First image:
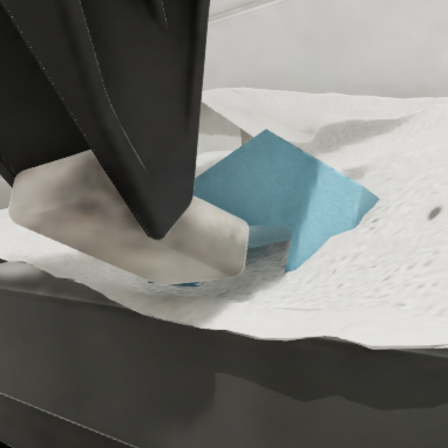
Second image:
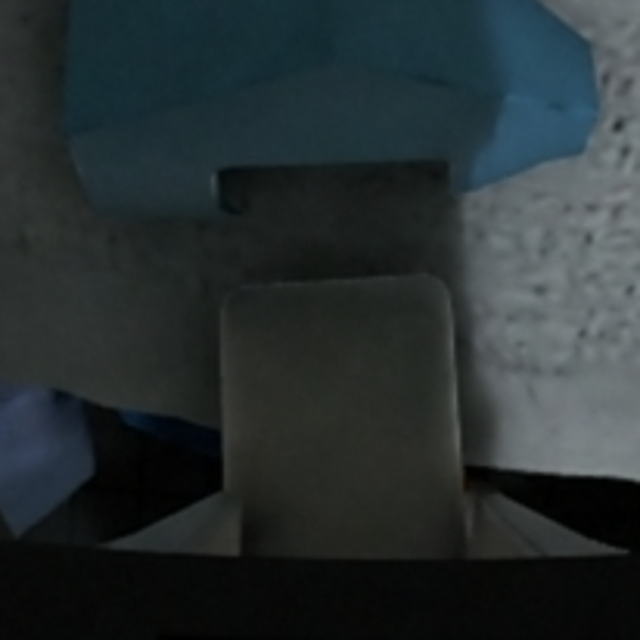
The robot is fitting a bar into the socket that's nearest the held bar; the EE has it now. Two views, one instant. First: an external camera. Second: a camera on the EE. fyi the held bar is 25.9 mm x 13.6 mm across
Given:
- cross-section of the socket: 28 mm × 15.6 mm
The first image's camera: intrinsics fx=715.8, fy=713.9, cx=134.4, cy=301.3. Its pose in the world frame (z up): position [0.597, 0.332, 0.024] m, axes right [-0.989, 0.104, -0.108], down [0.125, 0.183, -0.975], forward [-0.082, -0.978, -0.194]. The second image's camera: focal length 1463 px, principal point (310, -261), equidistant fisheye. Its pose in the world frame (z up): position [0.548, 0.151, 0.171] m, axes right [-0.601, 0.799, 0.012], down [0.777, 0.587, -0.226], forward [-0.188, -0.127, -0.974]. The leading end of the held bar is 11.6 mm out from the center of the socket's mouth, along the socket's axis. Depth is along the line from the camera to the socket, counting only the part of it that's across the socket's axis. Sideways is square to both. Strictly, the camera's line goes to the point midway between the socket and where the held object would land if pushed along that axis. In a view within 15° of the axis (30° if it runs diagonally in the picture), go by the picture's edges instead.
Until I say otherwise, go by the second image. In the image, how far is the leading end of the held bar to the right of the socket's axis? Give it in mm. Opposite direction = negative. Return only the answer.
0.0
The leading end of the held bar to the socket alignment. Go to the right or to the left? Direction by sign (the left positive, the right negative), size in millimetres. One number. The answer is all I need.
0.0
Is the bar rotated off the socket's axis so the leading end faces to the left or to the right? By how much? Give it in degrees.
0°
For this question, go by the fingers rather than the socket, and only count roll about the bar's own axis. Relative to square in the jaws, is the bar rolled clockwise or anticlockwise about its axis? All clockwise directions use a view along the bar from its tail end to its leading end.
anticlockwise
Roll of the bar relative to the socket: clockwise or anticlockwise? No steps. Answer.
anticlockwise
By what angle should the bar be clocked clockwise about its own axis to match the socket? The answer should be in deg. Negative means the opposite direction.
7
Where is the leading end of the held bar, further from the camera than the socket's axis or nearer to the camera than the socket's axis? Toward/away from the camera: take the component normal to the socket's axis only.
further
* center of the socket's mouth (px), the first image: (238, 256)
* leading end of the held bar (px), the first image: (207, 256)
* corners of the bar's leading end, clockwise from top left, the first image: (169, 237), (253, 223), (248, 277), (163, 286)
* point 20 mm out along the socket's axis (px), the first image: (186, 230)
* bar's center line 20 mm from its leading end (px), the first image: (148, 229)
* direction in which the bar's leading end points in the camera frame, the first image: [0.68, 0.24, 0.69]
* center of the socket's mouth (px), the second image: (332, 188)
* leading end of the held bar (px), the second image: (337, 290)
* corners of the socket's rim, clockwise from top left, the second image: (207, 166), (457, 157), (447, 207), (217, 215)
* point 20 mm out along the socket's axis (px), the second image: (339, 352)
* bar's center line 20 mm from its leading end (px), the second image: (344, 458)
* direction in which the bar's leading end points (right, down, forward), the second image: [-0.03, -0.77, 0.63]
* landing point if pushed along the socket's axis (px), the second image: (333, 199)
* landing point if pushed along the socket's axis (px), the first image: (236, 269)
